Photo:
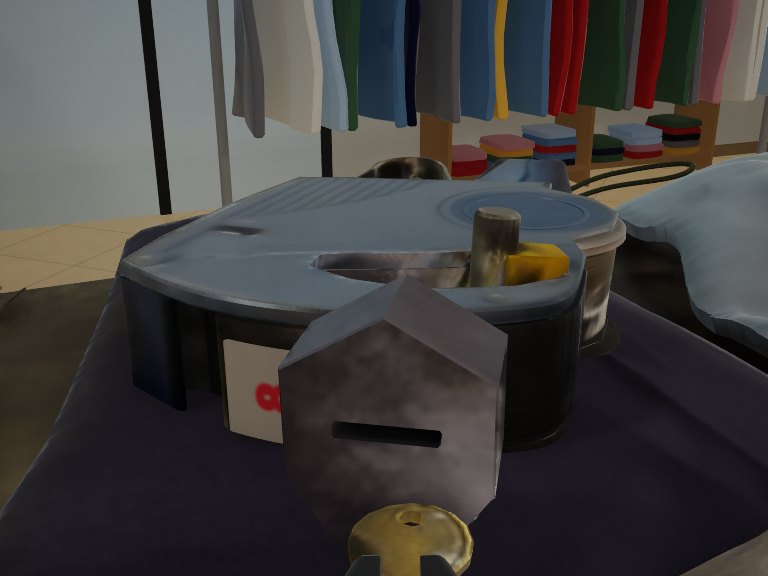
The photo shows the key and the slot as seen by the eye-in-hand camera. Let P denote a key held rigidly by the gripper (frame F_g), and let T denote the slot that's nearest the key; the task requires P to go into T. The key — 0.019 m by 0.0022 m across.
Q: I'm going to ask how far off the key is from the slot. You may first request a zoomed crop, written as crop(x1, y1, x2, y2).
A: crop(250, 266, 560, 576)
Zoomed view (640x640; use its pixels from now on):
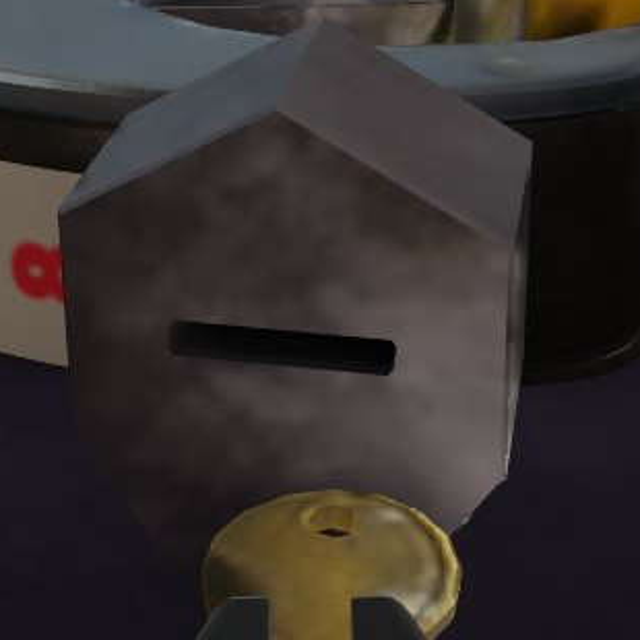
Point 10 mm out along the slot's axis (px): (255, 410)
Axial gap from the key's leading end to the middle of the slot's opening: 17.4 mm
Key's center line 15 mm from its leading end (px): (326, 629)
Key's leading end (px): (329, 498)
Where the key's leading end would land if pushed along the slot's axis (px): (365, 379)
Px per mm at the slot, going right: 11.5
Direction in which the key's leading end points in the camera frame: [0.05, -0.36, 0.93]
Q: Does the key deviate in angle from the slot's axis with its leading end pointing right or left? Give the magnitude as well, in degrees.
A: Left, 9 degrees
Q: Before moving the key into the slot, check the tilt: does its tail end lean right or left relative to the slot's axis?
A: Right
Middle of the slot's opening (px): (280, 347)
